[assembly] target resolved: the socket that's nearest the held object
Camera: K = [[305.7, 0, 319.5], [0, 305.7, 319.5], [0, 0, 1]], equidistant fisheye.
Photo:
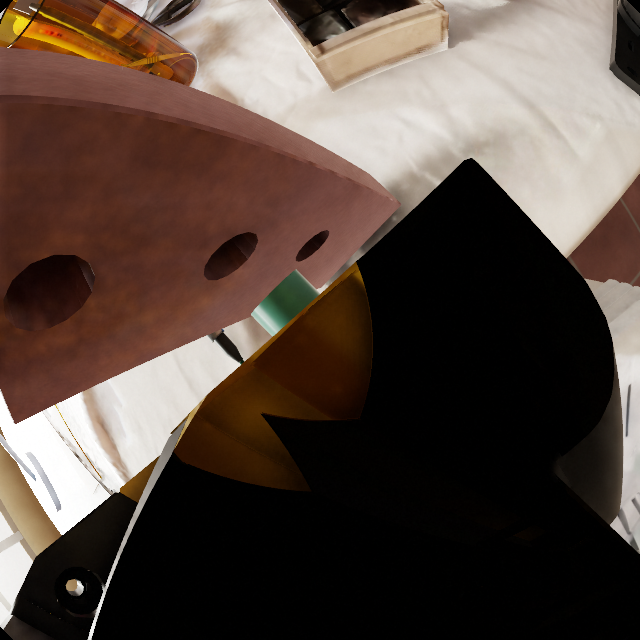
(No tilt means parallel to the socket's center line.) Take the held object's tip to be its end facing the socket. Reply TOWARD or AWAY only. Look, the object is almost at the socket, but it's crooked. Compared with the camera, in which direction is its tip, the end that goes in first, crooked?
TOWARD
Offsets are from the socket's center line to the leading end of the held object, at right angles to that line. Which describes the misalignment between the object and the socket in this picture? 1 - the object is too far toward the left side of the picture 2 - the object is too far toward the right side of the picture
2
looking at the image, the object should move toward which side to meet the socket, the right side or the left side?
the left side
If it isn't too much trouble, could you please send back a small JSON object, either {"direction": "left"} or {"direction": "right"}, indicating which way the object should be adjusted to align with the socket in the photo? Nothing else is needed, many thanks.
{"direction": "left"}
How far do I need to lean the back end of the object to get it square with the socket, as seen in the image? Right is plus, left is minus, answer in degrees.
-4°
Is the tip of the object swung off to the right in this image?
No.
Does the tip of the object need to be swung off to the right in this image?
Yes.
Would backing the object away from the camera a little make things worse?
No
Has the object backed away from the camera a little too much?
No
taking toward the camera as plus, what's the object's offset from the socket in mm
+2.5 mm
